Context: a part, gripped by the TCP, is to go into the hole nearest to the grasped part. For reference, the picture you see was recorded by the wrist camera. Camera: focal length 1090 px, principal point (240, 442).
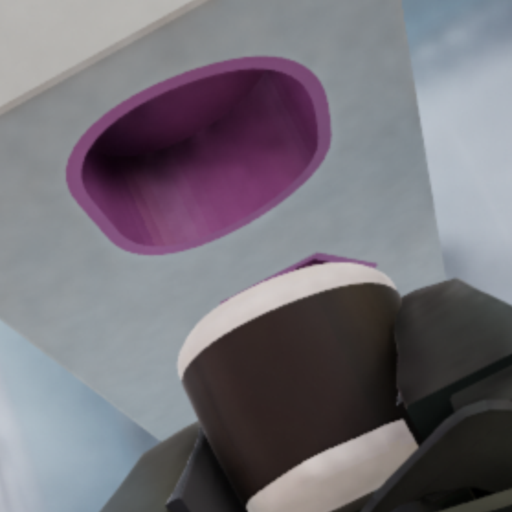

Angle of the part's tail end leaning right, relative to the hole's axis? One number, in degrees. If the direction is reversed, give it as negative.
0

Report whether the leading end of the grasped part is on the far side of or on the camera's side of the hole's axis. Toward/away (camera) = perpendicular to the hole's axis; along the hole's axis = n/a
camera's side

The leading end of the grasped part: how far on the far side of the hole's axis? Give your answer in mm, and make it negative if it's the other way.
-2

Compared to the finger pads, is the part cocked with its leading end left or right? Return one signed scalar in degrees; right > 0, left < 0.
-1

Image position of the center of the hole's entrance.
(203, 163)

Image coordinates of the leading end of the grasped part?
(275, 315)

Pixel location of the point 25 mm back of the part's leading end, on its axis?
(344, 460)

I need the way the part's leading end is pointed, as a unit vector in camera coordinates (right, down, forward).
[-0.39, -0.87, 0.29]

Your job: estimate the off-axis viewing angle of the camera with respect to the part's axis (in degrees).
68°

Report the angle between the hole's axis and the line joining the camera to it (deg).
58°

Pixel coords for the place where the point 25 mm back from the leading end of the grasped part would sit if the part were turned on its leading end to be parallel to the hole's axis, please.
(344, 459)

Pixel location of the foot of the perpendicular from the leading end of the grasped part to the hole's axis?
(278, 319)

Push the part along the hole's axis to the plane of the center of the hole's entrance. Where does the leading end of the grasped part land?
(199, 158)
